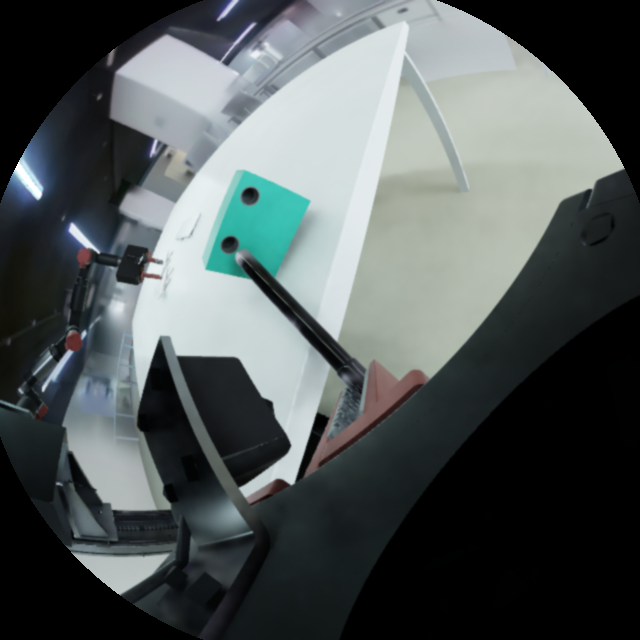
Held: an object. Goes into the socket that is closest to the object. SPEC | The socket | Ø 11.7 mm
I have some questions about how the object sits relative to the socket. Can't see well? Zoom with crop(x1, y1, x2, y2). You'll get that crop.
crop(200, 210, 300, 310)
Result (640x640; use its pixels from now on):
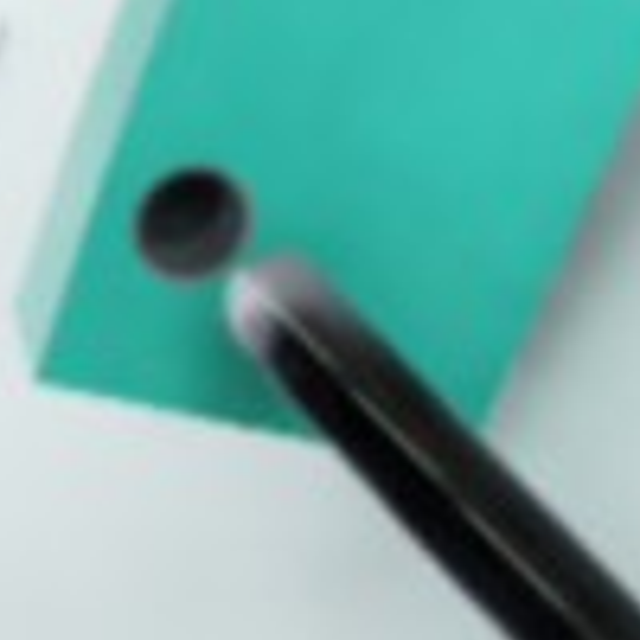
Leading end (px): (259, 286)
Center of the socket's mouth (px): (191, 223)
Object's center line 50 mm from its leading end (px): (556, 604)
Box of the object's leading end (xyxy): [214, 241, 303, 329]
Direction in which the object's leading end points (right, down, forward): [-0.67, -0.68, 0.29]
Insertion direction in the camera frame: [-0.52, -0.55, 0.66]
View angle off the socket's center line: 21°
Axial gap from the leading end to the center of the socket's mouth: 11 mm
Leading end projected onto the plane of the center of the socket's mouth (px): (236, 254)
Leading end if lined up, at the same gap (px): (212, 253)
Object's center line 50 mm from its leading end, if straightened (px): (422, 502)
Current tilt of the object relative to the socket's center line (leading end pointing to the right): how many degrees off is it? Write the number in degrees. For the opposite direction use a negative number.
-13
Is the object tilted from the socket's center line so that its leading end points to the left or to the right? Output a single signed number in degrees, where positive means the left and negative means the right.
+13
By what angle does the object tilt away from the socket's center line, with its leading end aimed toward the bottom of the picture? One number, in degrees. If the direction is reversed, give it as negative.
-20
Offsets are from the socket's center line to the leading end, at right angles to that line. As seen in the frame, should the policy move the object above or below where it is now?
Above
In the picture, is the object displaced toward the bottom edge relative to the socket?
Yes
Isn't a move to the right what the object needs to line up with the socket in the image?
No
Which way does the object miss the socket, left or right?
right
